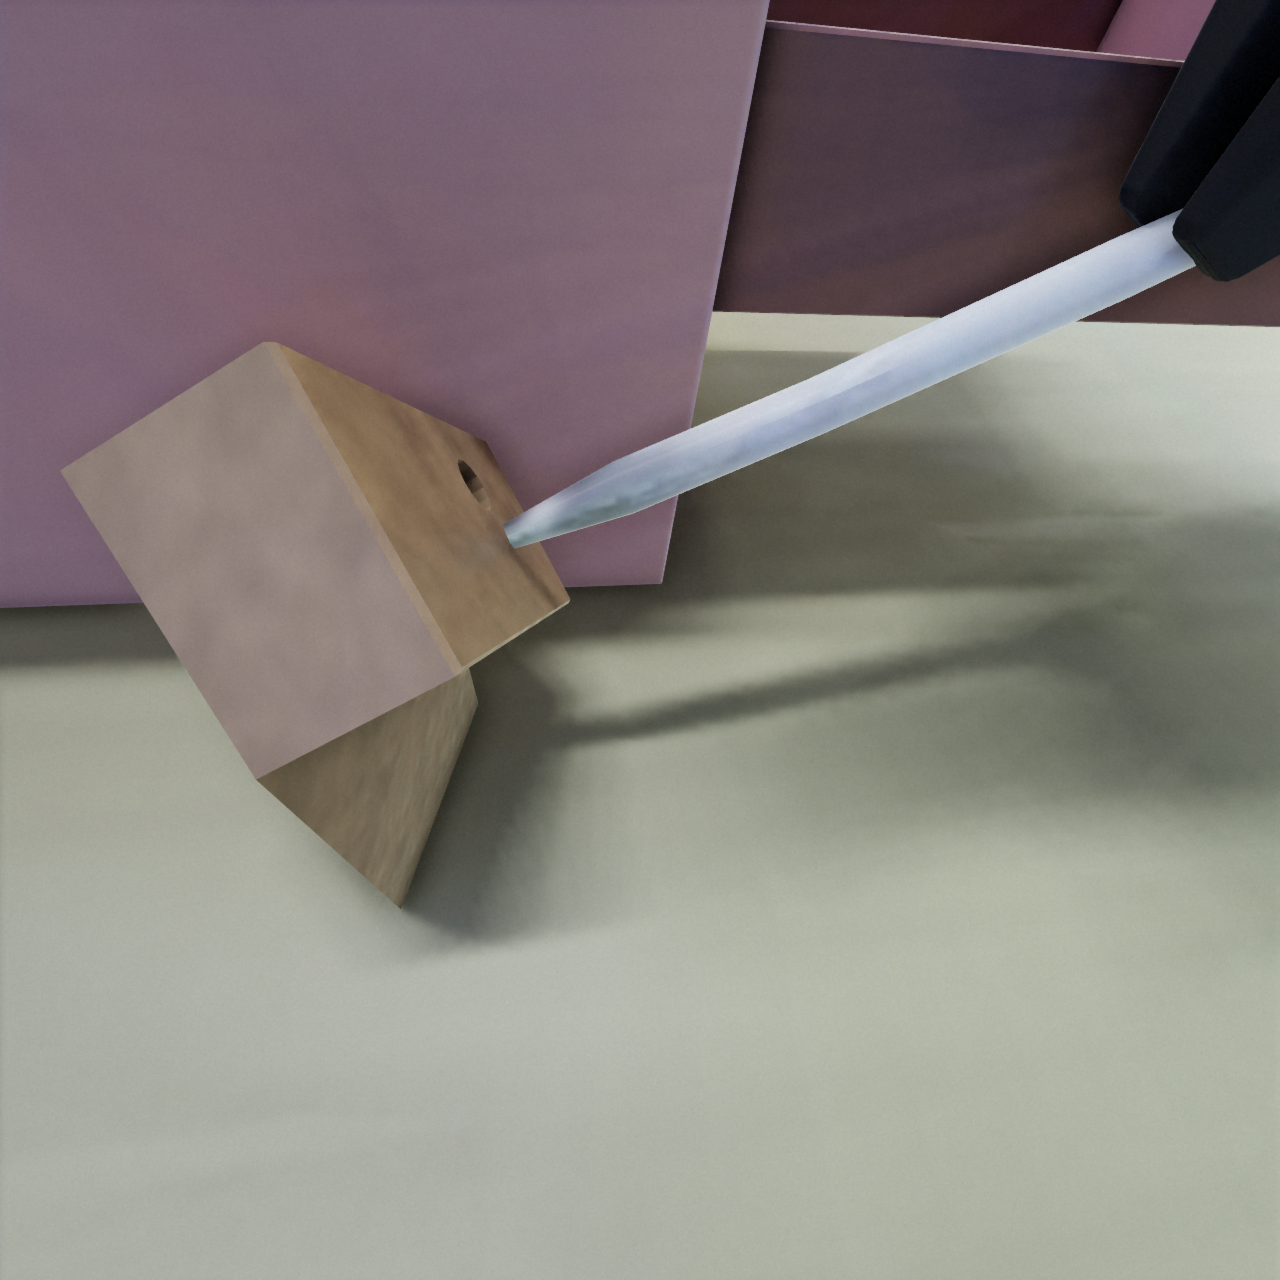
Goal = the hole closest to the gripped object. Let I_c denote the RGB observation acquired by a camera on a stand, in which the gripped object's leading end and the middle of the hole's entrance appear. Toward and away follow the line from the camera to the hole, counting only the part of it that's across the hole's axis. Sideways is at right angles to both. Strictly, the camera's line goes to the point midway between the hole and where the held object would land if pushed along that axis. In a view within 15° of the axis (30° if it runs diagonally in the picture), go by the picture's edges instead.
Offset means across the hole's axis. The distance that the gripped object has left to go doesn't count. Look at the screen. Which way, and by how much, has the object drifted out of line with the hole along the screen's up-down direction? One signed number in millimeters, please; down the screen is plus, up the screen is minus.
+7.2 mm

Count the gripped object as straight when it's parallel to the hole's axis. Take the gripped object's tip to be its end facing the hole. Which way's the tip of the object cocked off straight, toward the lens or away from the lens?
Toward

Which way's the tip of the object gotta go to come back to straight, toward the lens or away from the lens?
Away

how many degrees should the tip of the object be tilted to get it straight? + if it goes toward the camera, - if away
-5°

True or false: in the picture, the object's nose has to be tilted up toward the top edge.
False

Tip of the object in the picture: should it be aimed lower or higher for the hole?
lower
